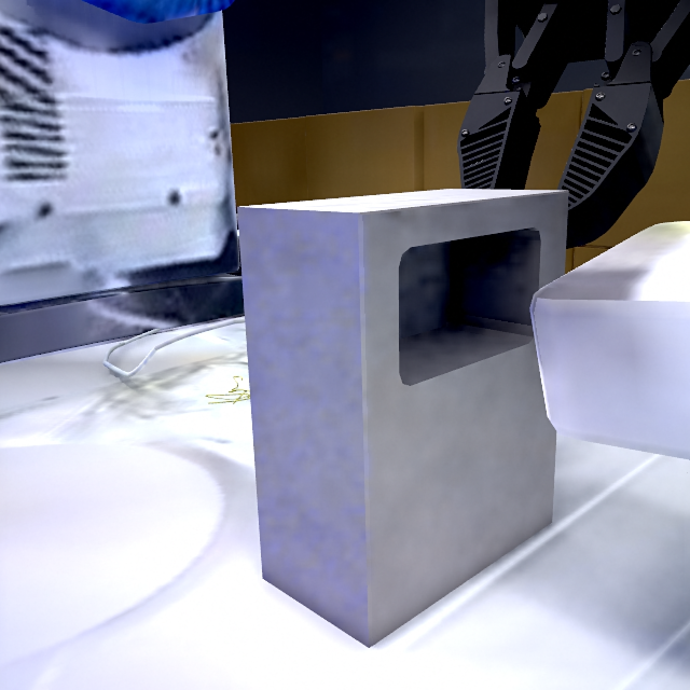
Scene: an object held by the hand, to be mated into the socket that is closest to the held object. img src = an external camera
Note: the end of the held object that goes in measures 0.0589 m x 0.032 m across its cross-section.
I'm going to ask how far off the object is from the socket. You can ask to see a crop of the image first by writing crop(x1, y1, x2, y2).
crop(300, 80, 690, 470)
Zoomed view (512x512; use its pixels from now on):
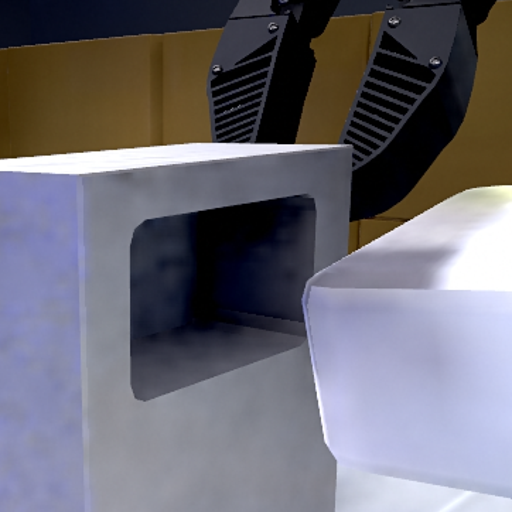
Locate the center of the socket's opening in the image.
(231, 290)
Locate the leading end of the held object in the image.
(389, 316)
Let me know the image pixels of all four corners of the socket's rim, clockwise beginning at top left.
(128, 222), (317, 191), (311, 342), (130, 406)
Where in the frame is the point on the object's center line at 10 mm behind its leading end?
(445, 318)
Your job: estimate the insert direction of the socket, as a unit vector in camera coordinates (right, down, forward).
[-0.69, -0.17, 0.70]
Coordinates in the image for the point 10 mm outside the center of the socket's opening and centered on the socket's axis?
(274, 296)
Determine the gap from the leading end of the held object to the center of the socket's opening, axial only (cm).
3.34
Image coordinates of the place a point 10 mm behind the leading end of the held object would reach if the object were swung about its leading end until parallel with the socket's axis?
(445, 324)
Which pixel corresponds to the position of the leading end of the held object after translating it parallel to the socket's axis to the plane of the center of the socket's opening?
(231, 292)
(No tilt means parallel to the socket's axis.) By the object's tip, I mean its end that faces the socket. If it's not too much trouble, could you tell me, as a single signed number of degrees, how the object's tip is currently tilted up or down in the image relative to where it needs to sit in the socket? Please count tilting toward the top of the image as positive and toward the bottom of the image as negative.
-6.2°
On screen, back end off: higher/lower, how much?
Higher, 6.2°
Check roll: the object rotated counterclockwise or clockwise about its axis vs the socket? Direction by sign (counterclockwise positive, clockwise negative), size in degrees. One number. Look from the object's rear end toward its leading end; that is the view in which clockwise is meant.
+9.7
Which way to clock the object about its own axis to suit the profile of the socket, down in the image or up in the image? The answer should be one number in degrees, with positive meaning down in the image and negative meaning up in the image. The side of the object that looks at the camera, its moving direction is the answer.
-9.7
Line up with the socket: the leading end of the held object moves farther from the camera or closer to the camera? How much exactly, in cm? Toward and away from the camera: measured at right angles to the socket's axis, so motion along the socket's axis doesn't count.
0.01 cm closer
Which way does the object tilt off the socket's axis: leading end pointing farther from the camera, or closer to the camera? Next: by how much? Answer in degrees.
3.5° farther
